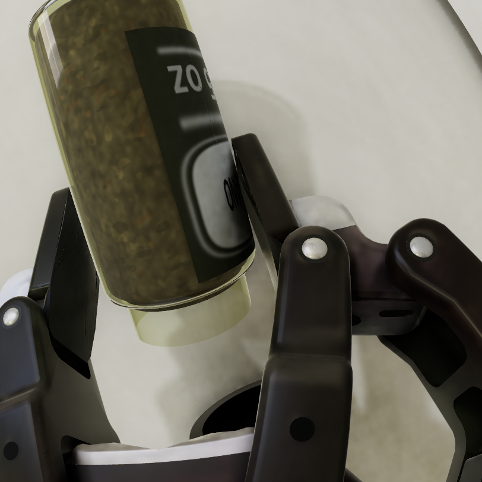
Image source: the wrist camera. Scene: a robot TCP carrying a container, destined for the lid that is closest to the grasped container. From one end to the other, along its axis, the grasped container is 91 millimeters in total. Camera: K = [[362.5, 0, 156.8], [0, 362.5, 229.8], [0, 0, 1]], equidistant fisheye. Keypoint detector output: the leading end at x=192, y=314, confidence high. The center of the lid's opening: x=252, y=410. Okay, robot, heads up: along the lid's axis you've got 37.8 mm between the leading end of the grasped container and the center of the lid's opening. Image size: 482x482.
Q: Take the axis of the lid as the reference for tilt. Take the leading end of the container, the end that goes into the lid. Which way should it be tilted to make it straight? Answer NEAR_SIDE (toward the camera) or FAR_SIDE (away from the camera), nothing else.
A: NEAR_SIDE

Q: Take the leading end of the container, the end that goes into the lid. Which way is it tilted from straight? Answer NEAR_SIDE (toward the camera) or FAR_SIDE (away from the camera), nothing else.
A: FAR_SIDE

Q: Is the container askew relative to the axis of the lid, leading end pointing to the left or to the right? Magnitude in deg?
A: left, 9 degrees

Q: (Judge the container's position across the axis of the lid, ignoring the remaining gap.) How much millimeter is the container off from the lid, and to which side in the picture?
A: 4.2 mm to the left

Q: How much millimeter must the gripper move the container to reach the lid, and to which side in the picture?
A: 4.2 mm to the right

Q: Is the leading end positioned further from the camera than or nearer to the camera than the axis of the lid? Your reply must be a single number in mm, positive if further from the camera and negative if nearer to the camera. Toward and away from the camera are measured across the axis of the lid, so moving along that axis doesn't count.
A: -3.1

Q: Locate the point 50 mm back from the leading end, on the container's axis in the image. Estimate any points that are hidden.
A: x=142, y=144

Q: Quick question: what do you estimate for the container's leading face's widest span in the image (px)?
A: 119 px

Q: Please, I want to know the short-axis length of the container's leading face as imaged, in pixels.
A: 49 px

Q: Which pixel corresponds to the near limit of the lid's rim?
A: x=265, y=434

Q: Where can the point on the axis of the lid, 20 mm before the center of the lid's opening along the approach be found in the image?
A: x=228, y=358

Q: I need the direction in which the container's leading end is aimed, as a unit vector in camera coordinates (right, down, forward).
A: [0.28, 0.94, 0.17]

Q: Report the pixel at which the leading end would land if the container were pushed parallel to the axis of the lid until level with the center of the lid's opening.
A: x=242, y=419
